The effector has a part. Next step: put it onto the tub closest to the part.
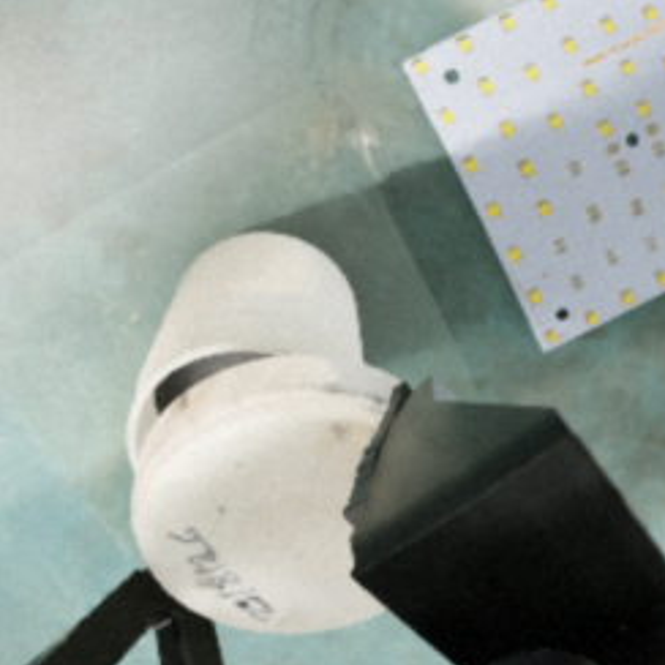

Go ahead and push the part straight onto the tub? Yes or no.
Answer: No. Swing the part's tail end 6° left and 5° toward the camera, pivoting on its leading end. Move the part 10.7 mm left and 4.0 mm away from the camera. Then push it straight on.
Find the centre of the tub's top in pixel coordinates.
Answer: [246, 451]
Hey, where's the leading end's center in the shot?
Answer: [294, 483]
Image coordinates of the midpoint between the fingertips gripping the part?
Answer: [296, 499]
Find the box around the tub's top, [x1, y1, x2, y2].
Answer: [127, 342, 368, 541]
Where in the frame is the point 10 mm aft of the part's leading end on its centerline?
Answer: [298, 519]
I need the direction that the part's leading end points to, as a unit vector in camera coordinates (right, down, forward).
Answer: [-0.08, -0.51, 0.85]
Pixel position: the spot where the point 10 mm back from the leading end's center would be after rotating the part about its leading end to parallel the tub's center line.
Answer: [293, 515]
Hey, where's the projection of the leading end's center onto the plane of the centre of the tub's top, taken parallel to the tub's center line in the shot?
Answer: [296, 440]
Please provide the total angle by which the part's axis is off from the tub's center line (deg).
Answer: 8
